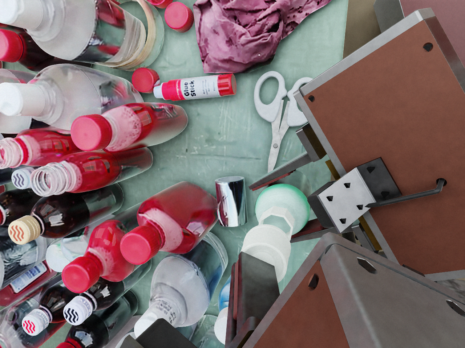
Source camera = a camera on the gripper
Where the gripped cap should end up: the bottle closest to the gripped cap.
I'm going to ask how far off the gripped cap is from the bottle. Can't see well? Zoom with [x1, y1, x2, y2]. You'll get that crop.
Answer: [230, 190, 330, 290]
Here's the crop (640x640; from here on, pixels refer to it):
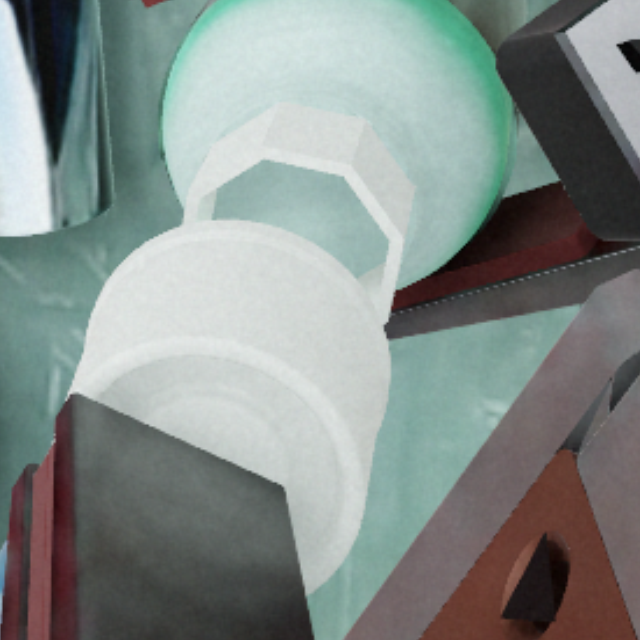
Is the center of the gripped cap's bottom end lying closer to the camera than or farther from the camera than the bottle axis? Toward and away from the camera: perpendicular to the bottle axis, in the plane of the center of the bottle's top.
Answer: farther
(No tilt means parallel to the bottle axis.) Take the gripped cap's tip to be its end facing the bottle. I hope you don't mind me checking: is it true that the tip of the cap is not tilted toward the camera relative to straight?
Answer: No
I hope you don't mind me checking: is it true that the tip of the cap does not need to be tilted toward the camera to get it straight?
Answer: Yes
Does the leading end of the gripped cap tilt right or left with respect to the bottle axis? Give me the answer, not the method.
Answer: left
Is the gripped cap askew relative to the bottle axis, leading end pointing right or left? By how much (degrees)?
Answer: left, 3°
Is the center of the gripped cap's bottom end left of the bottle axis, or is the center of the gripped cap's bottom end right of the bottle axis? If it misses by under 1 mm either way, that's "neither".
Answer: left
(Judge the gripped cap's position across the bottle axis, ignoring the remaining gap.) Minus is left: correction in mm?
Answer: 1.2 mm
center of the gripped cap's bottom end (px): (239, 353)
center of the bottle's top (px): (286, 256)
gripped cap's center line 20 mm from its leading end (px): (213, 450)
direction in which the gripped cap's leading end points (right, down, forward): [0.22, -0.26, 0.94]
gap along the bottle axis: 17.0 mm
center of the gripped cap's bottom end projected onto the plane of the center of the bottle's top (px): (262, 291)
